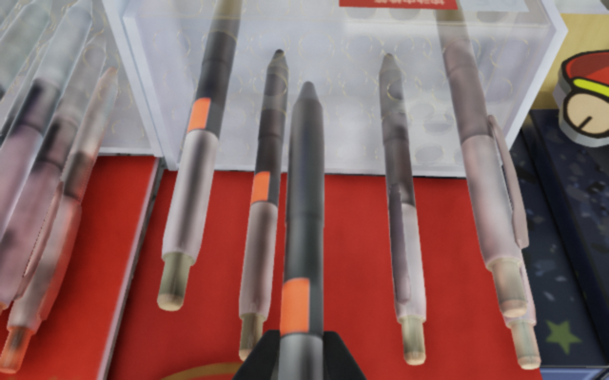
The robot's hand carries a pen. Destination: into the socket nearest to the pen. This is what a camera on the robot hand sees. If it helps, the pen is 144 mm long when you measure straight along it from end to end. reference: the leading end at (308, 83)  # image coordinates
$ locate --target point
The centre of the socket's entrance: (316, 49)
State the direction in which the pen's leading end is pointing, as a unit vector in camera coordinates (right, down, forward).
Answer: [0.02, -0.78, 0.62]
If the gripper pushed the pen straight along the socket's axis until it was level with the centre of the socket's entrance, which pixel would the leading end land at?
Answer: (309, 54)
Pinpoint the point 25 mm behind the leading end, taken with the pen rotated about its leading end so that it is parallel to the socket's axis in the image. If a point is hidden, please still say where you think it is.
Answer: (306, 135)
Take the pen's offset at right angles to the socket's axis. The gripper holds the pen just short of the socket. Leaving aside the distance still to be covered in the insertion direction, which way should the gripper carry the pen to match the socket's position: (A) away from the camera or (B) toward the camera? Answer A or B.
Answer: B
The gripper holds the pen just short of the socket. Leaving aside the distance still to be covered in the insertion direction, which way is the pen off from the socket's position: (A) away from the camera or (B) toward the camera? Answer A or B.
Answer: A
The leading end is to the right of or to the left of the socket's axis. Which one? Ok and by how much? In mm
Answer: left, 3 mm
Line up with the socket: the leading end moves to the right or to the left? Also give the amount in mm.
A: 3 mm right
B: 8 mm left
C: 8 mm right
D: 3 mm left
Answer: A
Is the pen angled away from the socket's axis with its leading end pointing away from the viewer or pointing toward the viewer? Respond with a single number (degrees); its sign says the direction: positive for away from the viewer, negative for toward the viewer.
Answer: -1.3
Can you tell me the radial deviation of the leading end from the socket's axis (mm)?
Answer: 3 mm
